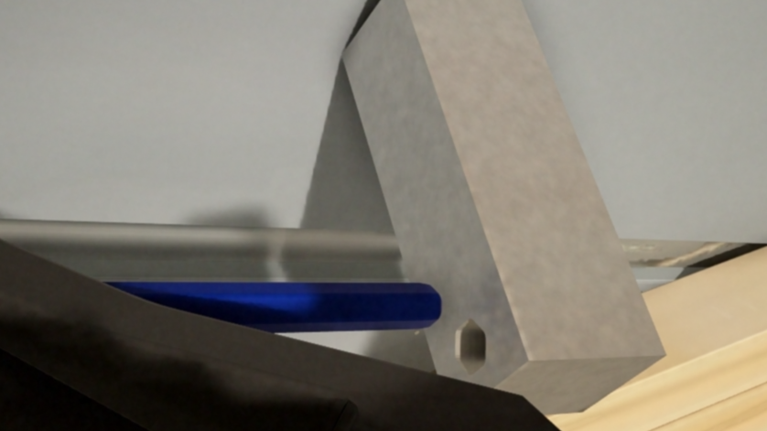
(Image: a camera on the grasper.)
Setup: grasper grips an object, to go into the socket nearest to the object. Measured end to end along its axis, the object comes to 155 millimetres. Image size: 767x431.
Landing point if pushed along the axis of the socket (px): (463, 305)
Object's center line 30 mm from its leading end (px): (248, 307)

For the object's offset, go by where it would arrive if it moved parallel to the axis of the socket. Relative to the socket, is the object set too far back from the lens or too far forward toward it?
Too far back from the lens, 1 mm.
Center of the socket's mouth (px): (470, 346)

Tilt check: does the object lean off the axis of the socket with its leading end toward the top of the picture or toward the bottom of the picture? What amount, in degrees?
0°

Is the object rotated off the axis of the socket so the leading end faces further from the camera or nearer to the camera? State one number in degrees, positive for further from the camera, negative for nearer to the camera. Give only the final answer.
2

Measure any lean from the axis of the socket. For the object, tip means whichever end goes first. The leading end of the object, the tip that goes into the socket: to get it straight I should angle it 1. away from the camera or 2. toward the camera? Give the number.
2
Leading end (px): (435, 305)
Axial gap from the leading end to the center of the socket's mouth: 5 mm
